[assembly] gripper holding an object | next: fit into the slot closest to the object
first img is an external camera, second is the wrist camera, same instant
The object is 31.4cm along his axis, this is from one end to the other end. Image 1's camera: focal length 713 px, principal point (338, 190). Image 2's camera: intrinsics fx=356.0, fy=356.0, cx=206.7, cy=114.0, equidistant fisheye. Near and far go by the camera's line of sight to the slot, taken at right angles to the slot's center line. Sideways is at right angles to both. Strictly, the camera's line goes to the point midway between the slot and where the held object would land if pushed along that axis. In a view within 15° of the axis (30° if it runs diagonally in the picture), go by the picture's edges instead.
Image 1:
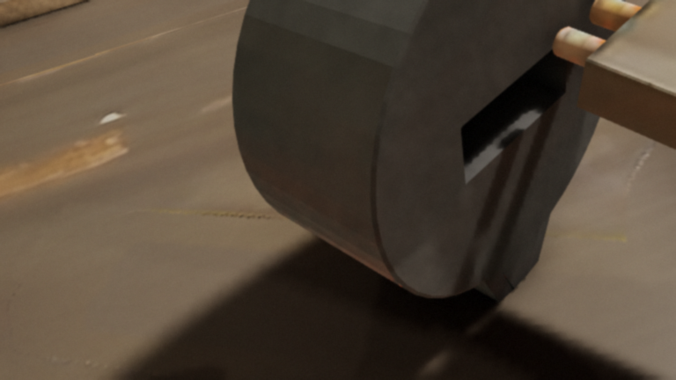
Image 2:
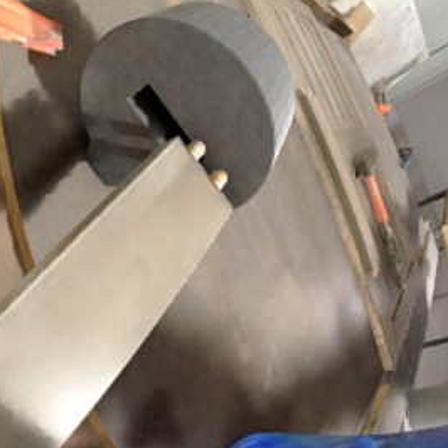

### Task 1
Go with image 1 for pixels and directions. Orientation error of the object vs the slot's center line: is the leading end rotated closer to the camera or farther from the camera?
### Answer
closer
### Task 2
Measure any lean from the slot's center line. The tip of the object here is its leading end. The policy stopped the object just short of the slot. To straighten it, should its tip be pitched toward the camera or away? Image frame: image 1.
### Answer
Its tip should be pitched away from the camera.
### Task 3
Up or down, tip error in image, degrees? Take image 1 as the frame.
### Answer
Up 5°
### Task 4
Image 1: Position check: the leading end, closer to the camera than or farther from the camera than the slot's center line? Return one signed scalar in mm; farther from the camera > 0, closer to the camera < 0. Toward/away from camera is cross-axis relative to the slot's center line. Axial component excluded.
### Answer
12
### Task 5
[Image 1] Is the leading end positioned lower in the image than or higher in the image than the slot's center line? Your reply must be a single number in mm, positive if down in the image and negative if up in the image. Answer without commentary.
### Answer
-27
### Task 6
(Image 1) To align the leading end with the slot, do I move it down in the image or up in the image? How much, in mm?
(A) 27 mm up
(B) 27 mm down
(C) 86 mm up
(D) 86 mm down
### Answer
B
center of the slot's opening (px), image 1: (517, 108)
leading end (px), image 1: (577, 23)
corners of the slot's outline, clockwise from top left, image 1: (460, 127), (567, 36), (565, 92), (465, 184)
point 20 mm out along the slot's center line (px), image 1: (582, 131)
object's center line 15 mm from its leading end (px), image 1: (627, 42)
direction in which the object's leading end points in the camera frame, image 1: [-0.72, -0.45, 0.52]
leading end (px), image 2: (210, 160)
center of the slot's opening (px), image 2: (164, 129)
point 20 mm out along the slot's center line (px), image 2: (145, 147)
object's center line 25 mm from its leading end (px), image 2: (185, 190)
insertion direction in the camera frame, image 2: [0.39, -0.42, 0.82]
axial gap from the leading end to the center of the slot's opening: 2 mm
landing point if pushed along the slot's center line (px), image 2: (211, 158)
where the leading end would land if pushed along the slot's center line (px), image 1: (570, 21)
